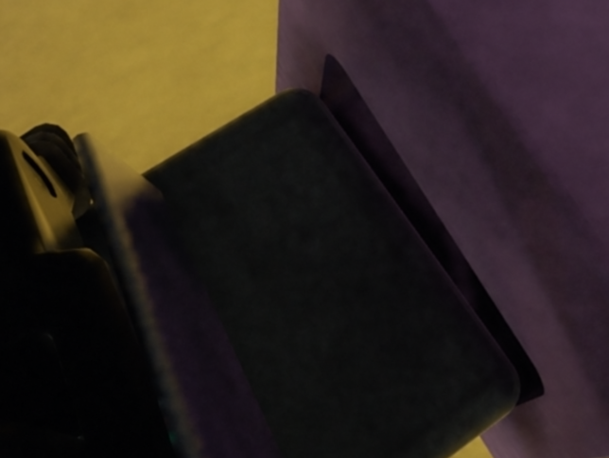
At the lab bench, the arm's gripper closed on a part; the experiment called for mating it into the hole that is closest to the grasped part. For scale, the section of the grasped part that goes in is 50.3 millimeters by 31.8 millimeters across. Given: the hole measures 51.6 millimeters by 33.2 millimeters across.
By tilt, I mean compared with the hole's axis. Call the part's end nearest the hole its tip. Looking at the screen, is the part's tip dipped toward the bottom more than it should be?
No
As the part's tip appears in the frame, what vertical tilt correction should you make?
Tip tilted down
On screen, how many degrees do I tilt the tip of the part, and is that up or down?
3°, down
